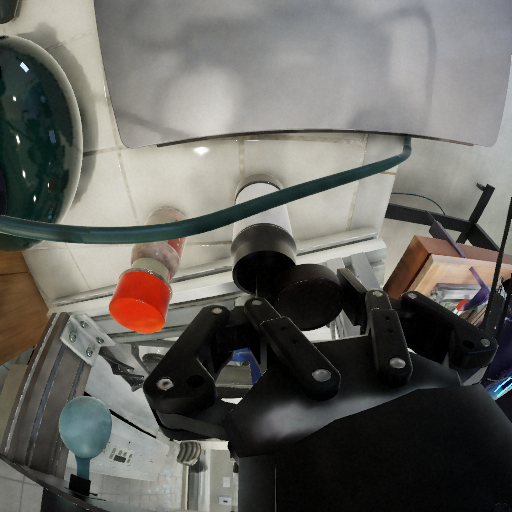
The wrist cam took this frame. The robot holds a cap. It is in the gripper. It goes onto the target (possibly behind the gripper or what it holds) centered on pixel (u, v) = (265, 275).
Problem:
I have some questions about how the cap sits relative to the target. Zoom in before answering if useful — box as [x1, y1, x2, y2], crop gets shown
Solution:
[210, 220, 420, 430]
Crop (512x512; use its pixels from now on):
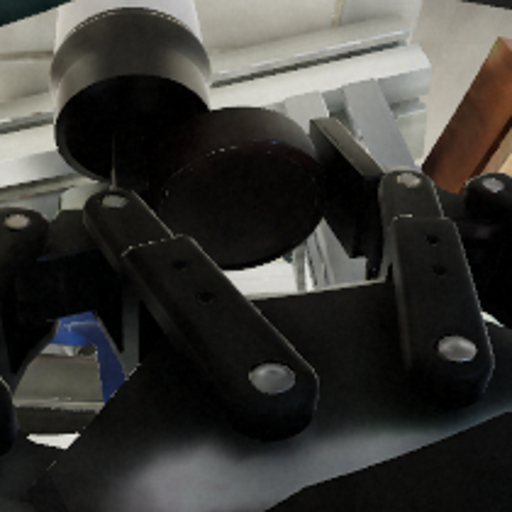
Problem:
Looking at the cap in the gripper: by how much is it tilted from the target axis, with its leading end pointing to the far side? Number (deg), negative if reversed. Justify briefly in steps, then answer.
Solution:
Leading end at (231, 176)
10 mm back along its center line: (237, 203)
If it were straight, that would be at (237, 206)
The difference has a component of 3.2 px to the near side
At about 2.45 px/mm, that's 3.2 / 2.45 = 1.3 mm
Its back end leans asin(1.3 / 10) = 7° that way, so its leading end points to the far side
Final answer: 7
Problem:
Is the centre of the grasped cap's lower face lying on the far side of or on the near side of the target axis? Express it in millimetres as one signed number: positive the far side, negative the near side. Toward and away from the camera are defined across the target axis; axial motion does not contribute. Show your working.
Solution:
Leading end at (231, 176), target at (134, 136)
Gap along the axis ≈ 6.3 mm
Pushed straight on, it lands at (227, 158)
Its miss has a component of 35.6 px to the far side
Scale that way ≈ 2.65 px/mm
Offset = 35.6 / 2.65 = 13.4 mm
Final answer: 13.4
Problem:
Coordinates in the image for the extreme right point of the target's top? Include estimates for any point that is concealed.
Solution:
(214, 124)
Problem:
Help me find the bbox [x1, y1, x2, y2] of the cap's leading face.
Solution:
[144, 105, 315, 236]
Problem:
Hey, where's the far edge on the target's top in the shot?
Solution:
(145, 186)
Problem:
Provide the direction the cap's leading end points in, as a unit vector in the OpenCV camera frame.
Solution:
[-0.01, -0.56, 0.83]
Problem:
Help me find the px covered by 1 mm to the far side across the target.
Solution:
2.8
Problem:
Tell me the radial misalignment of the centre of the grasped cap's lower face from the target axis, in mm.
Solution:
26.5 mm
